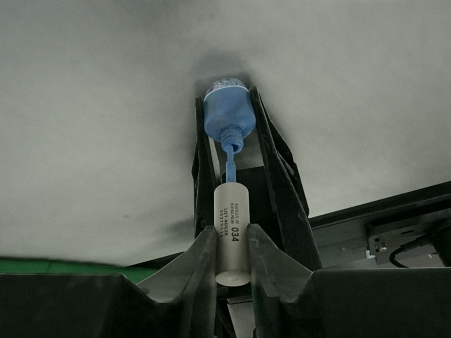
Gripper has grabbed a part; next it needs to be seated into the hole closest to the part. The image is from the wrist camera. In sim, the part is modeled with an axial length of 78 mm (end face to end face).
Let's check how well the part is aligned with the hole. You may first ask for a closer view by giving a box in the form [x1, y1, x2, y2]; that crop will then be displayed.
[180, 110, 280, 210]
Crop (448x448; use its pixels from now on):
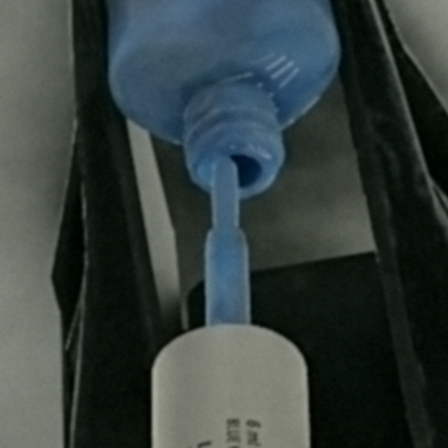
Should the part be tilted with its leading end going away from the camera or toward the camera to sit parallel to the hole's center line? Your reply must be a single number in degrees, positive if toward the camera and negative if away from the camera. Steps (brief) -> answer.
Leading end at [224, 159]
30 mm back along its center line: [228, 343]
If it were straight, that would be at [249, 354]
The difference has a component of 12.6 px toward the camera
At about 5.17 px/mm, that's 12.6 / 5.17 = 2.4 mm
Its rear end leans asin(2.4 / 30) = 5° that way, so its leading end points away from the camera
=> 5
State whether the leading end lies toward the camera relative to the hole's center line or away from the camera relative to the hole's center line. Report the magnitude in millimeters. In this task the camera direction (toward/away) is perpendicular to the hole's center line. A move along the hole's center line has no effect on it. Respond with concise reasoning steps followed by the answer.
Leading end at [224, 159], hole at [236, 172]
Gap along the axis ≈ 1.5 mm
Pushed straight in, it lands at [223, 150]
Its miss has a component of 23.5 px toward the camera
Scale that way ≈ 5.34 px/mm
Offset = 23.5 / 5.34 = 4.4 mm
=> toward, 4.4 mm
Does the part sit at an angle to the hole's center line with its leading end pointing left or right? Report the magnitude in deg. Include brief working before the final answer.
Leading end at [224, 159]
30 mm back along its center line: [228, 343]
If it were straight, that would be at [249, 354]
The difference has a component of 19.2 px left
At about 8.96 px/mm, that's 19.2 / 8.96 = 2.1 mm
Its rear end leans asin(2.1 / 30) = 4° that way, so its leading end points right
=> right, 4°
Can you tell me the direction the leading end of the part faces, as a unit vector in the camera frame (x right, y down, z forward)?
[-0.01, -0.73, 0.68]
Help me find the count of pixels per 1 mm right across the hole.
7.8
